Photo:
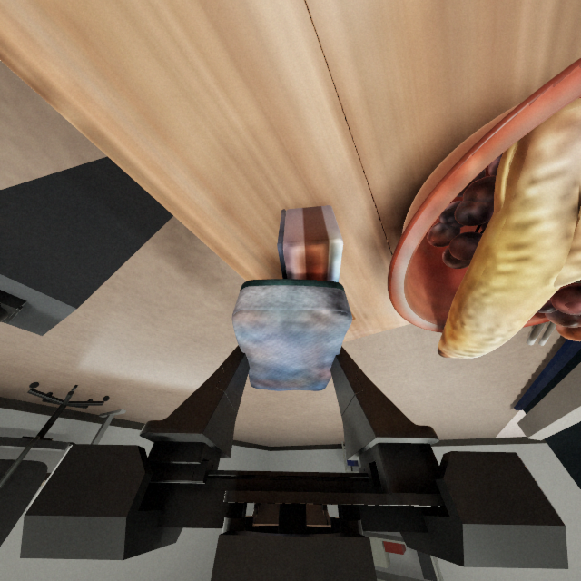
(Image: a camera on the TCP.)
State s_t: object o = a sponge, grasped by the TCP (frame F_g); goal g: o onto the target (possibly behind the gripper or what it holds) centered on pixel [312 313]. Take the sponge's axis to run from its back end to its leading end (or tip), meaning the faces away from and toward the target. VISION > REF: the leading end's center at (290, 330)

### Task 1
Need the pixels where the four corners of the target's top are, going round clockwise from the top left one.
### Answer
(275, 245), (344, 239), (331, 351), (295, 352)

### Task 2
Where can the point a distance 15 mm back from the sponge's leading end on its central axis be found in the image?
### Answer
(290, 347)

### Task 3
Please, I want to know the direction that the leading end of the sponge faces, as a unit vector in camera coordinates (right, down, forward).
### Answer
[0.01, -0.67, 0.74]

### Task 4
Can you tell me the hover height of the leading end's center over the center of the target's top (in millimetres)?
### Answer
14.6

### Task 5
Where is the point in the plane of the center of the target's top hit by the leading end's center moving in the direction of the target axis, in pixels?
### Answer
(291, 315)

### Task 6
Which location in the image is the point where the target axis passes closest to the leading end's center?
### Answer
(313, 328)

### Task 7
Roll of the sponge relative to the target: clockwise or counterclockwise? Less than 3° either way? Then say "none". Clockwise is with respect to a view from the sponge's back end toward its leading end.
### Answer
clockwise

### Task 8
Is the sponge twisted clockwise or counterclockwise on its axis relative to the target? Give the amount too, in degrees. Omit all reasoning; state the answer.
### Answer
7° clockwise

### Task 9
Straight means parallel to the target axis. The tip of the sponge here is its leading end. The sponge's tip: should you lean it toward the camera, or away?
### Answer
toward

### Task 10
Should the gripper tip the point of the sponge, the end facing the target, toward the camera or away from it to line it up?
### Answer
Toward the camera

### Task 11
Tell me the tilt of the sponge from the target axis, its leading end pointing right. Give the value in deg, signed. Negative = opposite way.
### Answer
-1

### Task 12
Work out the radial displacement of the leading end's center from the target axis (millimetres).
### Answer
18.1
